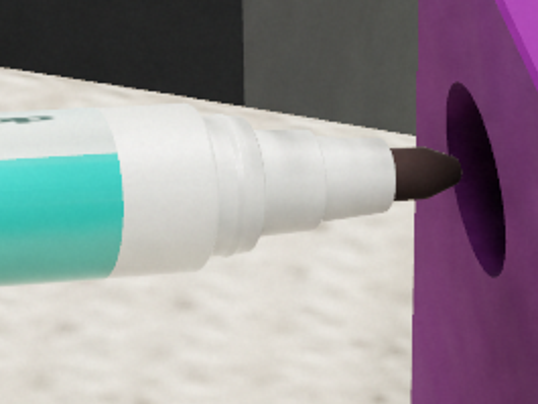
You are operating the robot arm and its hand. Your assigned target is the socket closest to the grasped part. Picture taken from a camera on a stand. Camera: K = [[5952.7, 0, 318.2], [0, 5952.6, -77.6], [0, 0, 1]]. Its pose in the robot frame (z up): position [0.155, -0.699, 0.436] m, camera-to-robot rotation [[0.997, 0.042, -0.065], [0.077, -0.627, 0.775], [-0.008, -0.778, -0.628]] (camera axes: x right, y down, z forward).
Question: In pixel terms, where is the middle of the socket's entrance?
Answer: [475, 179]
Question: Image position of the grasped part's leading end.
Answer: [459, 170]
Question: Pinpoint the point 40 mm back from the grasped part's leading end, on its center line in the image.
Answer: [56, 196]
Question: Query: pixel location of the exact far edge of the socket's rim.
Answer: [453, 184]
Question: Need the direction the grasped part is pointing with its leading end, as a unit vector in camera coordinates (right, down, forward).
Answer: [0.94, -0.04, 0.34]
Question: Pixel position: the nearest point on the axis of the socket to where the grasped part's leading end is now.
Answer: [458, 183]
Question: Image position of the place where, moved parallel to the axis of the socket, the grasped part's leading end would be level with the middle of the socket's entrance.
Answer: [476, 167]
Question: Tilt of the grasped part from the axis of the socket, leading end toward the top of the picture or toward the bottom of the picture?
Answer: down
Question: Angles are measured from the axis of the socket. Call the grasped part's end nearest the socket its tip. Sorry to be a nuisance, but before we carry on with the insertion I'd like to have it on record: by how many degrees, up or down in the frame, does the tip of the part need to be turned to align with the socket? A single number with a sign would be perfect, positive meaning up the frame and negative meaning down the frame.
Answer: +7°
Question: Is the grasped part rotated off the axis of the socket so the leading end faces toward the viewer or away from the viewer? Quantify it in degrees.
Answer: away, 8 deg
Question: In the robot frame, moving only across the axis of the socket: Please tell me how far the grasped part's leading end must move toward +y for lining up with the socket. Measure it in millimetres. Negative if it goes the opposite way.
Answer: 0.2
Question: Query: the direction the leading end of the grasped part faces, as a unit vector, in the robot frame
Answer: [0.91, 0.37, -0.19]
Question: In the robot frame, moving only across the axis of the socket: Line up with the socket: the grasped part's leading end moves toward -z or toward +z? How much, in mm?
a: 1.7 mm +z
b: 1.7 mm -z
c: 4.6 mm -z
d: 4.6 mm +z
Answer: b
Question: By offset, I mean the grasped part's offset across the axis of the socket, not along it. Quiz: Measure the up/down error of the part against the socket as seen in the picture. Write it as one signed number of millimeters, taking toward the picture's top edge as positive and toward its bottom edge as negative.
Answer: +1.2 mm
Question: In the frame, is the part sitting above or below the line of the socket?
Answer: Above
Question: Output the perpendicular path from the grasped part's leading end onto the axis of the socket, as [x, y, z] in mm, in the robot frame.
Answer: [-0.1, 0.2, -1.7]
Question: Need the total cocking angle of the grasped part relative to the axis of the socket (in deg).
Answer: 11 deg
